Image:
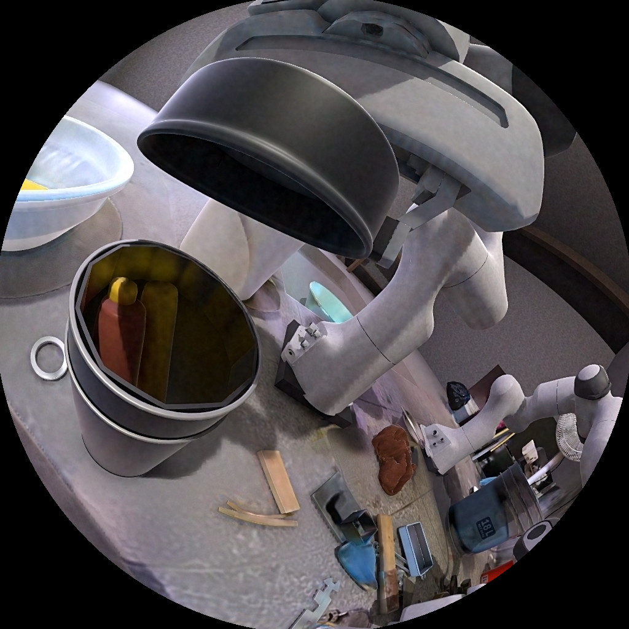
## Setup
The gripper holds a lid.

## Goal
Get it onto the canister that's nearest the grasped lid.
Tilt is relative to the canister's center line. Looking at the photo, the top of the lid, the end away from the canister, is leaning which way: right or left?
left
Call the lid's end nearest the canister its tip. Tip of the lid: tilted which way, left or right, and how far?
12° to the right
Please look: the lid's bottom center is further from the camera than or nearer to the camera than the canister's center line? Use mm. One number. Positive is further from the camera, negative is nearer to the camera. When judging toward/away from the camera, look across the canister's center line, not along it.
11.0
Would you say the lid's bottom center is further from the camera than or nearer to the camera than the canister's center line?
further
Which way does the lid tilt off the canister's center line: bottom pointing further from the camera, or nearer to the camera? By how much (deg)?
nearer, 18°
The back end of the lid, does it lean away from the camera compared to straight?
Yes
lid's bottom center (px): (249, 202)
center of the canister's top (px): (178, 308)
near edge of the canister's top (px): (134, 405)
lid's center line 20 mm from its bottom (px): (279, 154)
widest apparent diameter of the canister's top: 216 px
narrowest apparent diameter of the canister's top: 154 px
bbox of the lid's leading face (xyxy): [136, 131, 369, 259]
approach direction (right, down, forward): [-0.71, 0.64, 0.31]
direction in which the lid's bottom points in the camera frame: [-0.46, 0.87, 0.15]
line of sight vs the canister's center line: 50°
